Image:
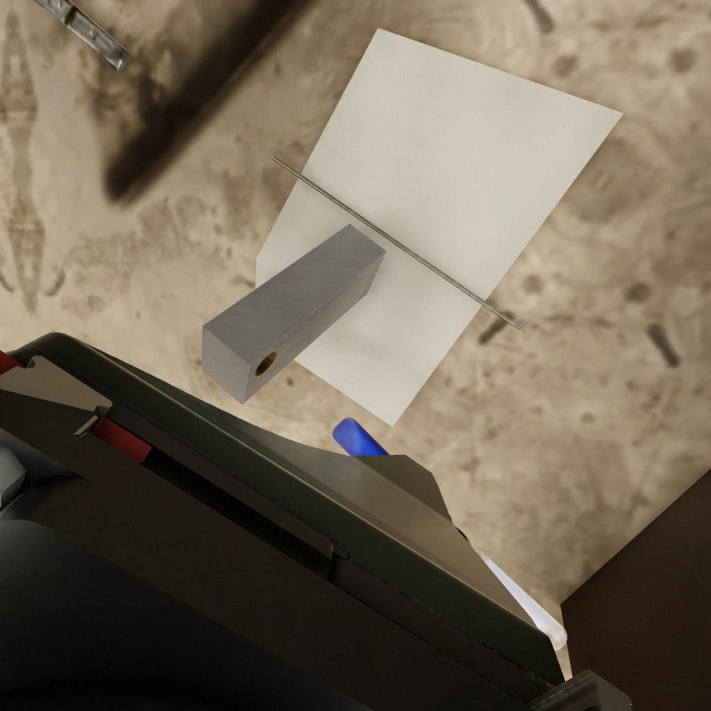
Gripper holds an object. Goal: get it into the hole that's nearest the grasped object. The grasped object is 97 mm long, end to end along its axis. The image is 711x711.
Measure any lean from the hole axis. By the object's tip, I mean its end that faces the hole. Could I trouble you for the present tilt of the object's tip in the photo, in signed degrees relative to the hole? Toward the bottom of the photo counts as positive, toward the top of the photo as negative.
-4.3°

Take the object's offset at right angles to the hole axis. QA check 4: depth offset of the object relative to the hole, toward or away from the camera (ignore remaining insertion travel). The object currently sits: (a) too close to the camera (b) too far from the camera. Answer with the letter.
a

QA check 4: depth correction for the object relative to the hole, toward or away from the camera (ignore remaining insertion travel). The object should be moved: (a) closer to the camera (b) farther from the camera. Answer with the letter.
b
